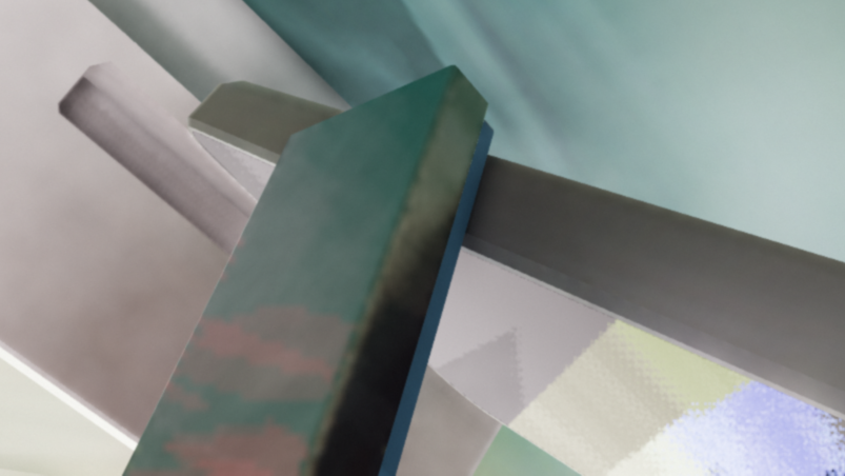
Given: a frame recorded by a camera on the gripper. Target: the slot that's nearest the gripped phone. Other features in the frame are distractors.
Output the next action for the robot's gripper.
Tilt the gripped phone's rear end 10.2 degrees toward the top of the picture and 3.0 degrees further from the camera, pivoting on its leading end. Shift the gripped phone 1.3 mm toward the top of the picture and 9.6 mm nearer to the camera. Then slide it straight in.
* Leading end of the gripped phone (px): (347, 248)
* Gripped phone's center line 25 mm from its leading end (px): (415, 284)
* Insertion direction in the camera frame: [-0.59, 0.00, 0.81]
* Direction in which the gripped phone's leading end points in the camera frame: [-0.52, -0.17, 0.84]
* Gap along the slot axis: 17.5 mm
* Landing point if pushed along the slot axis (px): (300, 243)
